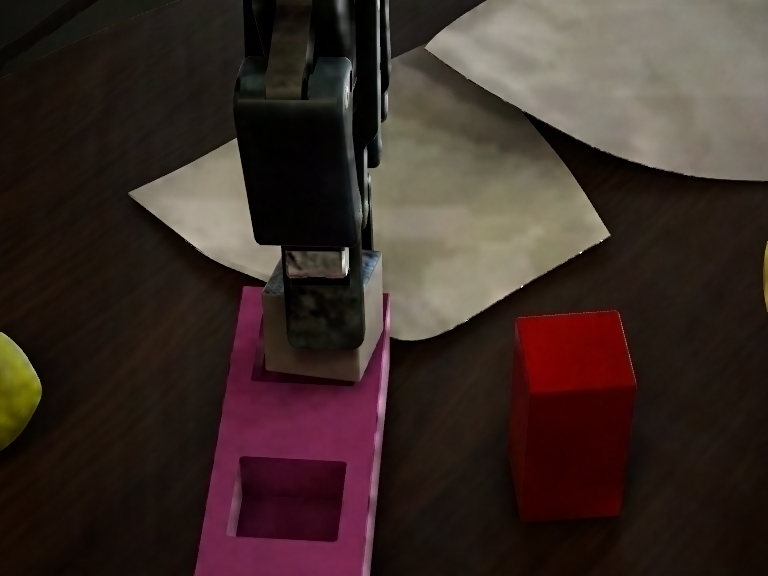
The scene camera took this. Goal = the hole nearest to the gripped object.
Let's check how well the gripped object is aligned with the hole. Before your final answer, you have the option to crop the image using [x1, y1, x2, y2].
[220, 260, 450, 490]
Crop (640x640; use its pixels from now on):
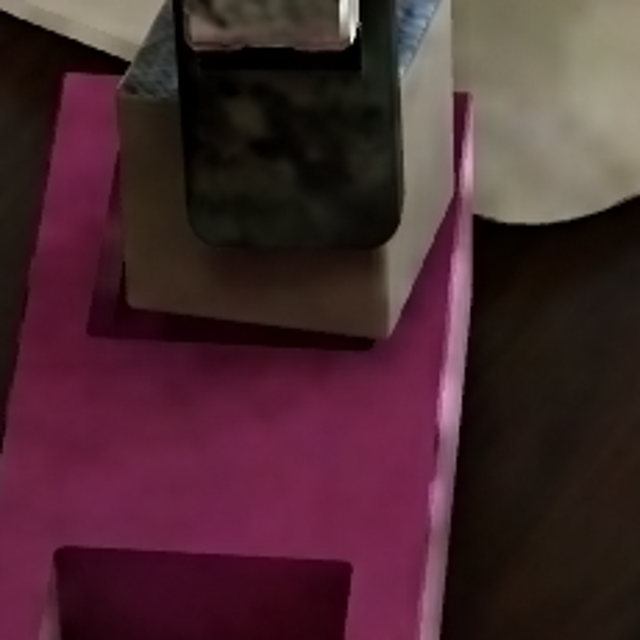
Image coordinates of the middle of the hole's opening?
[243, 245]
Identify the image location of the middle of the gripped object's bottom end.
[293, 252]
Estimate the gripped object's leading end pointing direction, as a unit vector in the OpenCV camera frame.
[0.03, 0.82, 0.57]
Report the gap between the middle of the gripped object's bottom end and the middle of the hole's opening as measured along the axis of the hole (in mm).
3.1
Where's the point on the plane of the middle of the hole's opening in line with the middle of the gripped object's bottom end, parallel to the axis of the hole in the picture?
[293, 272]
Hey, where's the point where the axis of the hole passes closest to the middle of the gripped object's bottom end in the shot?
[242, 225]
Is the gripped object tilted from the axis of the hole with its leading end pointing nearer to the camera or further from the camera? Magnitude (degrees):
9.9° nearer
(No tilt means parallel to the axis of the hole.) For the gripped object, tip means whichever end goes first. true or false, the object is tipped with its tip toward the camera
true
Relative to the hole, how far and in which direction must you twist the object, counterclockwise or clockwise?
Twist it 10.0° counterclockwise.
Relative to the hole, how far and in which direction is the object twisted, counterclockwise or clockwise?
It's twisted 10.0° clockwise.
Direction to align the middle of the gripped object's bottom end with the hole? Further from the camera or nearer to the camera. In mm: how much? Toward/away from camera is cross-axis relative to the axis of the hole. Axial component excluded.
4.1 mm further
